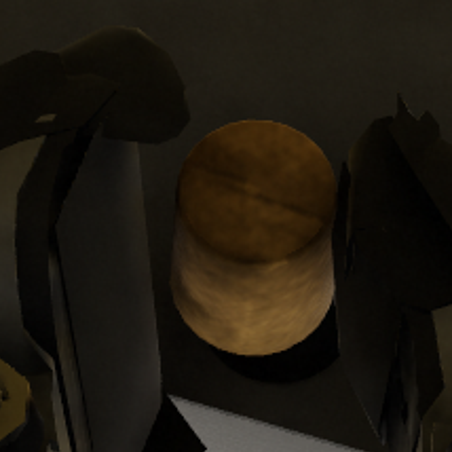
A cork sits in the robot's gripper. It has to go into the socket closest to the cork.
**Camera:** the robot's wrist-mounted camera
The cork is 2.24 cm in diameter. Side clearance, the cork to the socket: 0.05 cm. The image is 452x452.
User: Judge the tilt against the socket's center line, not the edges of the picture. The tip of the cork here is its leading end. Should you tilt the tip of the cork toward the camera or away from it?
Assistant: toward
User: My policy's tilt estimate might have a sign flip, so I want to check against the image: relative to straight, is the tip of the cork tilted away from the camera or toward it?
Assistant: The tip is tilted away from the camera.
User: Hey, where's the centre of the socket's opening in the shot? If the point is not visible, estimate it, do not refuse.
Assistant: [277, 304]
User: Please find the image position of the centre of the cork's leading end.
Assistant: [252, 275]
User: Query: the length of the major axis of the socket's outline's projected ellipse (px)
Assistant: 161
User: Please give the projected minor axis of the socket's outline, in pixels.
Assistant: 153
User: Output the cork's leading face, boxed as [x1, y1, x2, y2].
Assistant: [170, 199, 335, 356]
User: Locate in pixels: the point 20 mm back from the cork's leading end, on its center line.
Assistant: [255, 223]
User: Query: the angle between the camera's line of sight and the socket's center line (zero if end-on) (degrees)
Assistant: 18
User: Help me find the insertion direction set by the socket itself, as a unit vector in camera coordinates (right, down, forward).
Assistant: [0.00, 0.44, 0.90]
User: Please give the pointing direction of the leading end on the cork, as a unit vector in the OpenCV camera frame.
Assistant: [0.00, 0.41, 0.91]
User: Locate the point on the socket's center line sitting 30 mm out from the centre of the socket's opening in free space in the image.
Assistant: [284, 226]
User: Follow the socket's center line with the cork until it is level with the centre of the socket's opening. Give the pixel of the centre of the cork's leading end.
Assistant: [252, 304]
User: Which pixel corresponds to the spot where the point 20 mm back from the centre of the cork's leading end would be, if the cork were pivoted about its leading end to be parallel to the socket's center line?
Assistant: [254, 218]
